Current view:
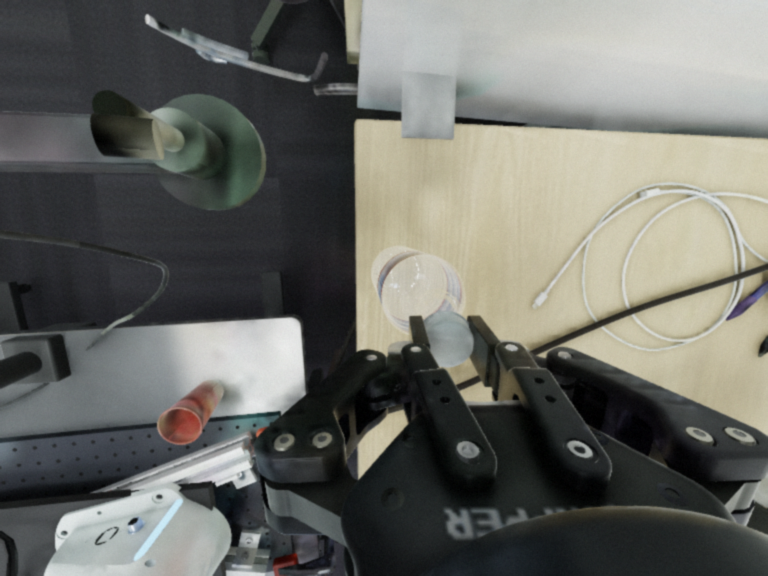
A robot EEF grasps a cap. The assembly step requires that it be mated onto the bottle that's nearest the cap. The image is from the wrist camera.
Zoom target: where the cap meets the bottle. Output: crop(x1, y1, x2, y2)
crop(380, 260, 490, 370)
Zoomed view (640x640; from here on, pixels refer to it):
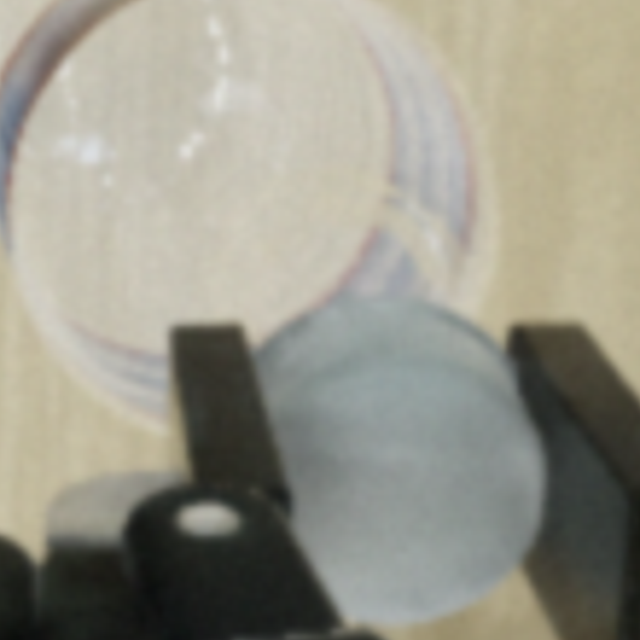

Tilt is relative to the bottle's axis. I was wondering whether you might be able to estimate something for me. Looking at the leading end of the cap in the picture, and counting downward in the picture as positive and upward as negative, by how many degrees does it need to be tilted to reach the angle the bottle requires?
+6.8°

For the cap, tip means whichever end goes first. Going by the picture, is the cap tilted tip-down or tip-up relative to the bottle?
tip-up

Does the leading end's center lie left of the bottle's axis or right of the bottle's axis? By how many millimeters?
3 mm left

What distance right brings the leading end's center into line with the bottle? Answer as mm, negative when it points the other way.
3

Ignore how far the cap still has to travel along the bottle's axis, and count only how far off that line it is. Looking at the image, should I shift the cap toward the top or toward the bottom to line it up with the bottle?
Shift it toward the top of the image.

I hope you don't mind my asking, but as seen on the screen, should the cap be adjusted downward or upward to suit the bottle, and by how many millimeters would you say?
Upward, 7 mm

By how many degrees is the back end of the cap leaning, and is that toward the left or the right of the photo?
6.9°, toward the left.

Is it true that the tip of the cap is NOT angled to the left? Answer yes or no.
yes
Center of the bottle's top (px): x=358, y=312
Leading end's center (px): x=374, y=436
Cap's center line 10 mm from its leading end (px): x=394, y=486
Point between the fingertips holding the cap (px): x=365, y=415
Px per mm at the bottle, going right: 9.4
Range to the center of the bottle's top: 18.7 cm
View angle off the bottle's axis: 23.0 degrees
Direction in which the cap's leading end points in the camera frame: [0.02, -0.30, 0.95]
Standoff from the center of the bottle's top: 17 mm
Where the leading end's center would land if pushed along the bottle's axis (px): x=325, y=379
